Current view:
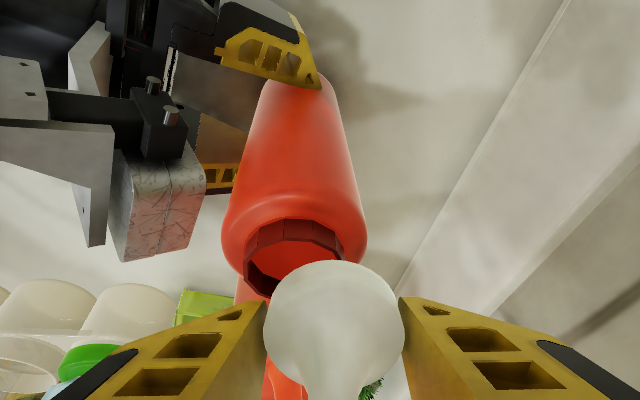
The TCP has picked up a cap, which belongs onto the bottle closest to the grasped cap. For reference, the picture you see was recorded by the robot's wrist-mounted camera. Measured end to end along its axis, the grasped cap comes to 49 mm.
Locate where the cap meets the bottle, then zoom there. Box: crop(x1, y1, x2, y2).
crop(200, 90, 510, 400)
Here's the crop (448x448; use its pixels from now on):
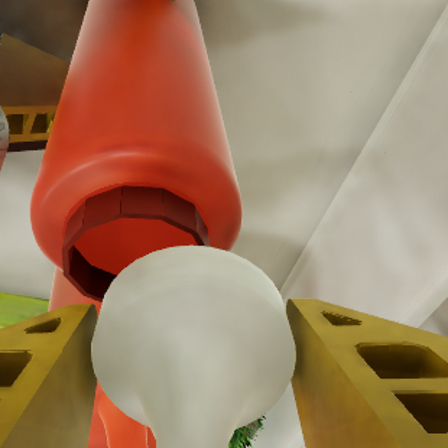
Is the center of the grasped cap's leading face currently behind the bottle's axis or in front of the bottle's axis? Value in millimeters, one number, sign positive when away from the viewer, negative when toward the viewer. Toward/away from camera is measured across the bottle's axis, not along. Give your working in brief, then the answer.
Leading end at (192, 321), bottle at (136, 266)
Gap along the axis ≈ 11.4 mm
Pushed straight on, it lands at (188, 278)
Its miss has a component of 14.4 px away from the viewer
Scale that way ≈ 2.65 px/mm
Offset = 14.4 / 2.65 = 5.4 mm
Final answer: 5.4
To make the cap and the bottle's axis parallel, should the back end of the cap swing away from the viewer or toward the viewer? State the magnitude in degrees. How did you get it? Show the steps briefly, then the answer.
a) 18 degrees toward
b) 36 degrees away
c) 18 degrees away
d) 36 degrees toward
If it were straight, the cap would be seen about 59° from end-on
It's seen about 41° from end-on
Its back end leans 59 - 41 = 18° toward the viewer, so its leading end points away from the viewer
Final answer: c
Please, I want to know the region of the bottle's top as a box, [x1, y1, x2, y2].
[61, 214, 209, 308]
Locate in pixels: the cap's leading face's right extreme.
(285, 322)
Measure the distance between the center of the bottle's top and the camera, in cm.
10.7 cm
